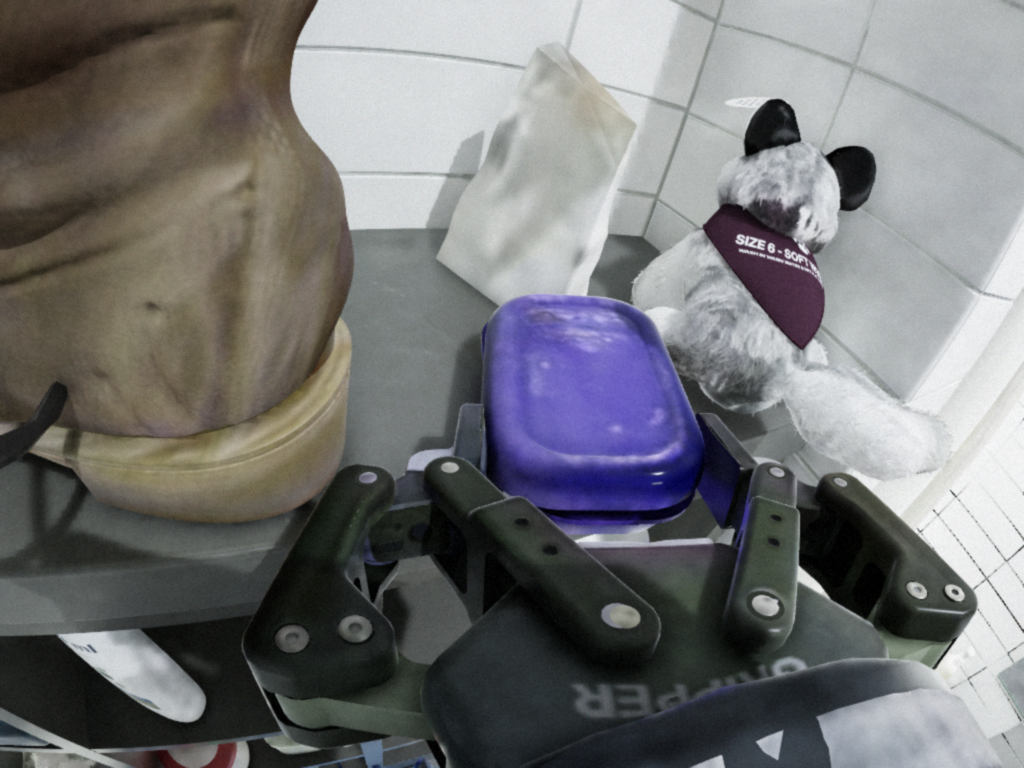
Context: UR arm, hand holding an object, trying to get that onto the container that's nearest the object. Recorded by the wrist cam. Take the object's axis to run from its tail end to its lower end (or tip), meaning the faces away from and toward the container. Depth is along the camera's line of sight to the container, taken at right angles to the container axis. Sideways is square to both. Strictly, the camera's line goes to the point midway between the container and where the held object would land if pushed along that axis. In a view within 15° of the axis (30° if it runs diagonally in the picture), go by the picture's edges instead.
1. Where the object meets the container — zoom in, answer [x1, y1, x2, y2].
[370, 150, 850, 630]
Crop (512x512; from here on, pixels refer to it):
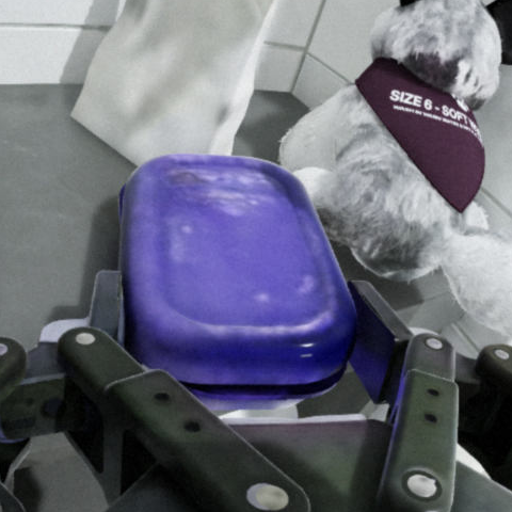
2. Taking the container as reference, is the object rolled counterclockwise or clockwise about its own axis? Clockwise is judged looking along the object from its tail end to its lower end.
Clockwise
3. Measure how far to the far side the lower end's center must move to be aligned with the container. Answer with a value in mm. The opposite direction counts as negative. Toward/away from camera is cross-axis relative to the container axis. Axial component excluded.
5
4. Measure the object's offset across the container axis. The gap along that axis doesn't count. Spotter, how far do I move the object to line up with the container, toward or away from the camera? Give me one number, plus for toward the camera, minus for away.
-5 mm
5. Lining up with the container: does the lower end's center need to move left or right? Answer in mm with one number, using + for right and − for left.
1
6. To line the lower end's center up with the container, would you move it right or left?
Right
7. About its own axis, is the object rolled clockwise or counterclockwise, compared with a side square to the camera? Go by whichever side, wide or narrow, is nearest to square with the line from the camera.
Counterclockwise
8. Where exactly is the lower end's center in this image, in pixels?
[227, 253]
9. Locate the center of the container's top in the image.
[226, 264]
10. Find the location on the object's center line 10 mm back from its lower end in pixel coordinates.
[232, 229]
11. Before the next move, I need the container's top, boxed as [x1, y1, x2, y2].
[119, 172, 347, 394]
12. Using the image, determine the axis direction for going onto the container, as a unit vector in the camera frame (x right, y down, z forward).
[-0.22, 0.75, 0.63]
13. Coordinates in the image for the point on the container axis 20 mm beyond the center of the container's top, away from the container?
[245, 219]
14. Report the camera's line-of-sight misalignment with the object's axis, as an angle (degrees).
52
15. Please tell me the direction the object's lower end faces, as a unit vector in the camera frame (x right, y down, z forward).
[-0.06, 0.78, 0.62]
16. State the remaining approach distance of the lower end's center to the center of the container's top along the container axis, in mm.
8 mm
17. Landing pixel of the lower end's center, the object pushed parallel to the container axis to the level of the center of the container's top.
[220, 270]
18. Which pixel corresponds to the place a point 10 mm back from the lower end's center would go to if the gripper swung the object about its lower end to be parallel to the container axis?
[237, 230]
